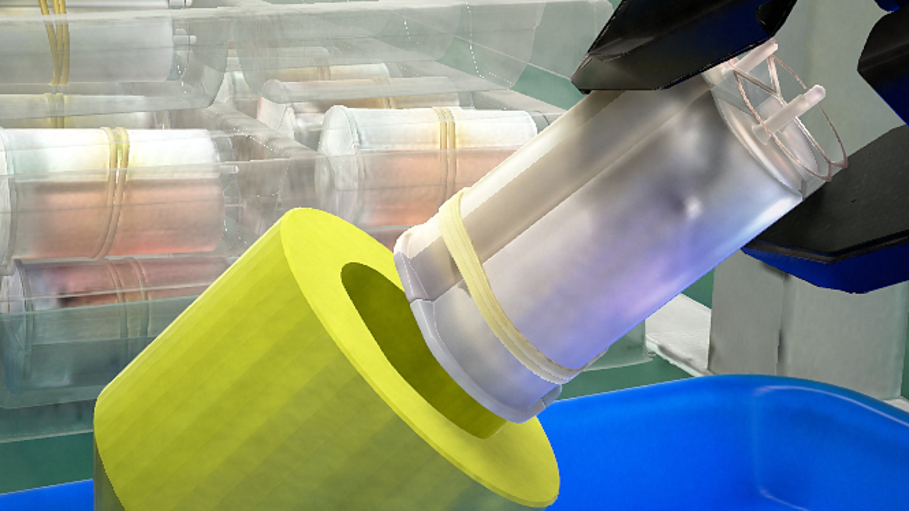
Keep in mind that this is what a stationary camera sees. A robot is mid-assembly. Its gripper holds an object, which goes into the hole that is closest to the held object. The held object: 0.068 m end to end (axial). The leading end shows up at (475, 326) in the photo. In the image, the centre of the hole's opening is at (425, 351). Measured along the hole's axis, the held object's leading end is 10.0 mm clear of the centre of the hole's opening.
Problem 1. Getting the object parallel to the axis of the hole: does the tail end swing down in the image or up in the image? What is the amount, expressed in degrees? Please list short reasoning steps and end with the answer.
Leading end at (475, 326)
50 mm back along its center line: (708, 147)
If it were straight, that would be at (700, 120)
The difference has a component of 25.7 px down in the image
At about 6.4 px/mm, that's 25.7 / 6.4 = 4.0 mm
Its tail end leans asin(4.0 / 50) = 5° that way, so its leading end points up in the image
Answer: 5° up
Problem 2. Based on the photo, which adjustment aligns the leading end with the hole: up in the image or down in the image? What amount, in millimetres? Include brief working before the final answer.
Leading end at (475, 326), hole at (425, 351)
Gap along the axis ≈ 10.0 mm
Pushed straight in, it lands at (432, 366)
Its miss has a component of 15.5 px down in the image
Scale that way ≈ 6.03 px/mm
Offset = 15.5 / 6.03 = 2.6 mm
Answer: 2.6 mm up
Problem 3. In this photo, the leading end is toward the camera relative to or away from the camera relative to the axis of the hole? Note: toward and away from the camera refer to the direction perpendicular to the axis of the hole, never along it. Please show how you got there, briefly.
Leading end at (475, 326), hole at (425, 351)
Gap along the axis ≈ 10.0 mm
Pushed straight in, it lands at (432, 366)
Its miss has a component of 5.3 px toward the camera
Scale that way ≈ 1.69 px/mm
Offset = 5.3 / 1.69 = 3.1 mm
Answer: toward
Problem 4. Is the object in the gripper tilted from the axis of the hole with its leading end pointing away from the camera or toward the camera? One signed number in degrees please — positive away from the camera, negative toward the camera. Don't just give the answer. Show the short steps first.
If it were straight, the object would be seen about 75° from end-on
It's seen about 65° from end-on
Its tail end leans 75 - 65 = 10° toward the camera, so its leading end points away from the camera
Answer: 10
